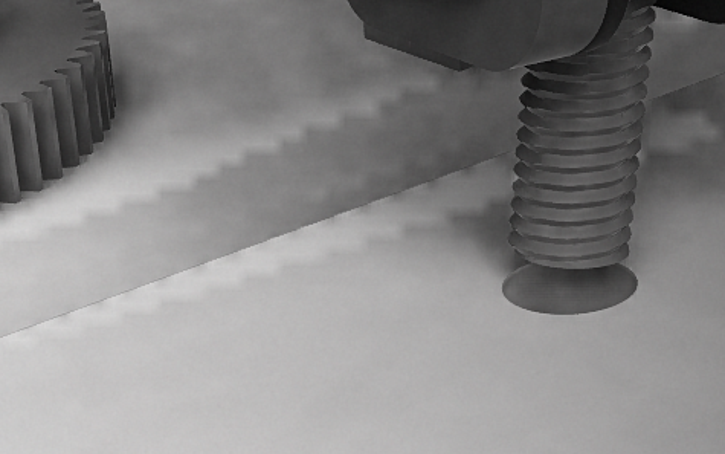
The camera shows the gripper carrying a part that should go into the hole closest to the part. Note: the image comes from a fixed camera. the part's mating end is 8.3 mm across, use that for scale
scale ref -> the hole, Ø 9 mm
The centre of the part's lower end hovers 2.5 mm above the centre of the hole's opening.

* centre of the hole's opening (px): (569, 283)
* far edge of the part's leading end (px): (567, 228)
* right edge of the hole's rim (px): (636, 280)
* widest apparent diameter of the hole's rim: 133 px
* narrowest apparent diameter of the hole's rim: 56 px
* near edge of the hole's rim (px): (569, 312)
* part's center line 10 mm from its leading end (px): (580, 113)
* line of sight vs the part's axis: 69°
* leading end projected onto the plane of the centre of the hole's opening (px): (567, 280)
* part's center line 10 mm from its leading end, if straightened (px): (567, 117)
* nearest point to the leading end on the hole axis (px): (569, 251)

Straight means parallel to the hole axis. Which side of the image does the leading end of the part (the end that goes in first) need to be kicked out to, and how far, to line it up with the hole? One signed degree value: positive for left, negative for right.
-5°

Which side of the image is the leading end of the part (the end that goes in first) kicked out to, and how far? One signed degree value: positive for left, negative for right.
5°

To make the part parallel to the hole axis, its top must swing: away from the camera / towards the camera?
towards

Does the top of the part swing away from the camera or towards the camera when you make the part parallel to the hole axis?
towards
